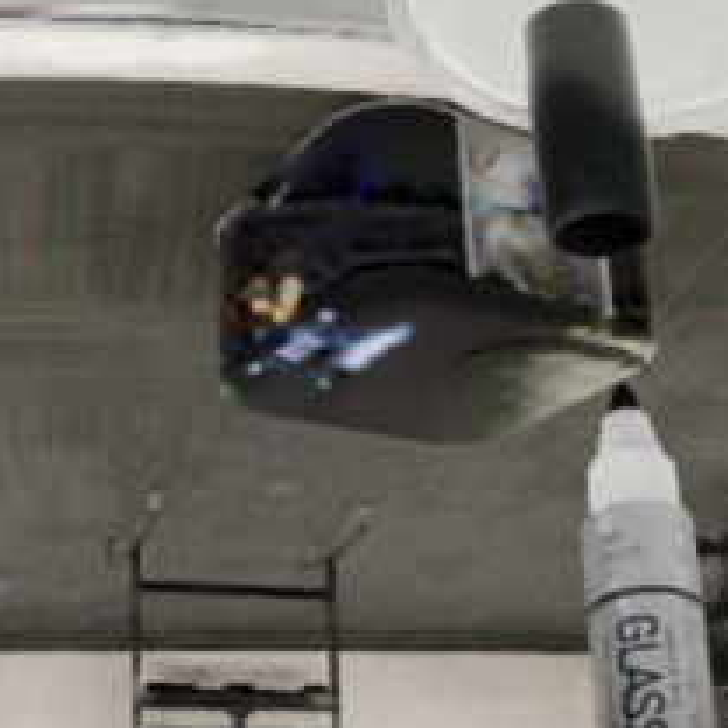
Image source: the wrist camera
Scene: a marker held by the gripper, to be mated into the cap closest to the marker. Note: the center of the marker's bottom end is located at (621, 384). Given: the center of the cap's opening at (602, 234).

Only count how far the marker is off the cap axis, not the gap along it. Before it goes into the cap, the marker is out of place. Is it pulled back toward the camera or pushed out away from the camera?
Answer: Pushed out
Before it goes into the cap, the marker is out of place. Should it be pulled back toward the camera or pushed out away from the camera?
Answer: Pulled back
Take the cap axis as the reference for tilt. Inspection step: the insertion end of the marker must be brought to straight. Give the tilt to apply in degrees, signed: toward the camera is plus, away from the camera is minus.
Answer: 12.5°
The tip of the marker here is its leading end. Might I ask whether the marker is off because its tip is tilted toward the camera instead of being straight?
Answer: No
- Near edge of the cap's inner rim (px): (599, 212)
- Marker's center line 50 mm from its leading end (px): (653, 700)
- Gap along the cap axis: 20.1 mm
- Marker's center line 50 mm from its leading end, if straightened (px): (649, 721)
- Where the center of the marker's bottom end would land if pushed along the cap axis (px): (608, 264)
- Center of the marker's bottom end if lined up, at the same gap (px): (616, 358)
